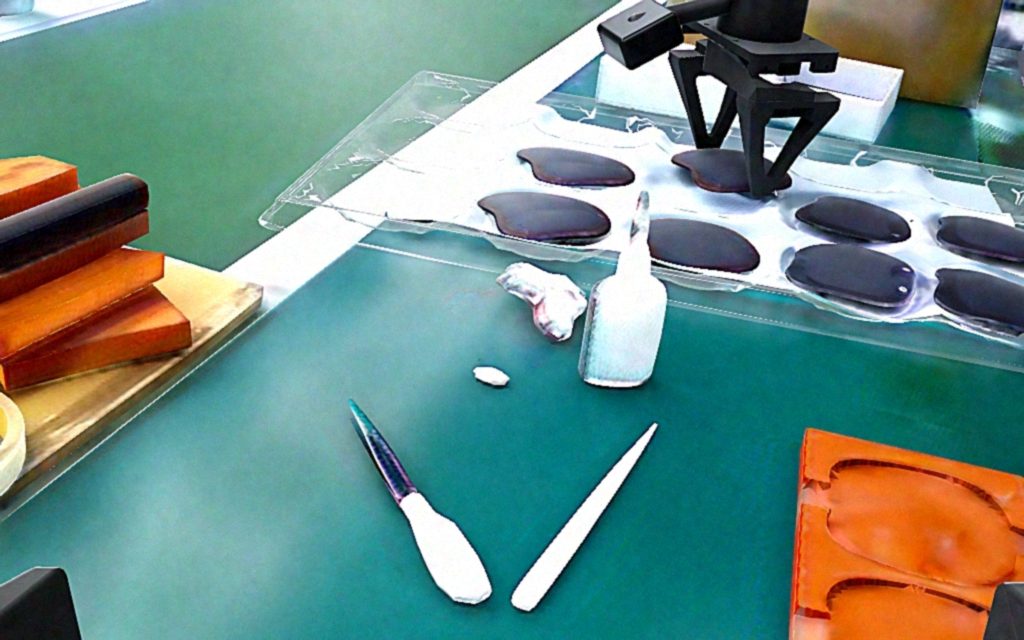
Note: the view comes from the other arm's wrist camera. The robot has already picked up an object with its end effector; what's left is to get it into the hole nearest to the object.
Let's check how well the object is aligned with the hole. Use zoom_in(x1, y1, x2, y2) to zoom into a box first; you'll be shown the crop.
zoom_in(580, 0, 890, 310)
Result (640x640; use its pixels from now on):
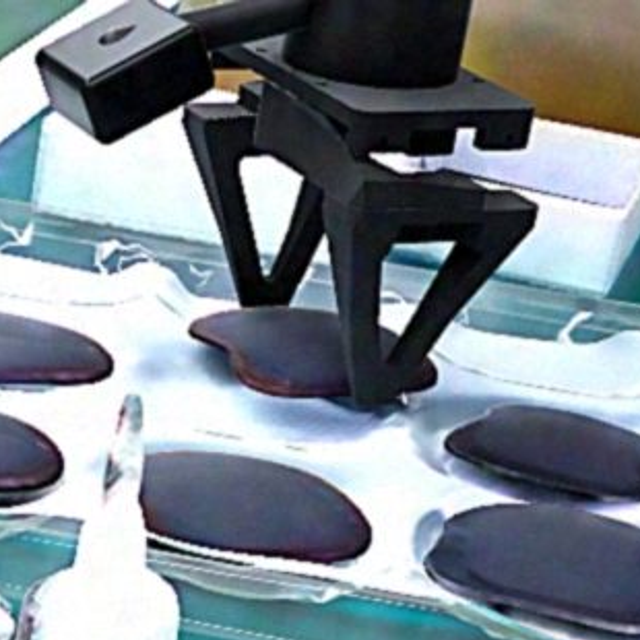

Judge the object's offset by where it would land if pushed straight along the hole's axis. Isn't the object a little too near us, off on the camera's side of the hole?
No

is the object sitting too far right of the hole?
yes

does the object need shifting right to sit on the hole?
no
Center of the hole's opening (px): (268, 388)
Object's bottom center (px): (310, 357)
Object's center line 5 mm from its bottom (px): (312, 343)
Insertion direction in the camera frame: [-0.11, 0.88, 0.46]
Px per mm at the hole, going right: 3.0
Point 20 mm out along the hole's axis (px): (279, 332)
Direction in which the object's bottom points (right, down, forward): [-0.08, 0.87, 0.48]
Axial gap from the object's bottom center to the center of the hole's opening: 5.4 mm
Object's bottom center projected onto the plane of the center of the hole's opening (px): (307, 372)
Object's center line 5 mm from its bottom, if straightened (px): (313, 343)
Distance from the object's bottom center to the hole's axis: 26.2 mm
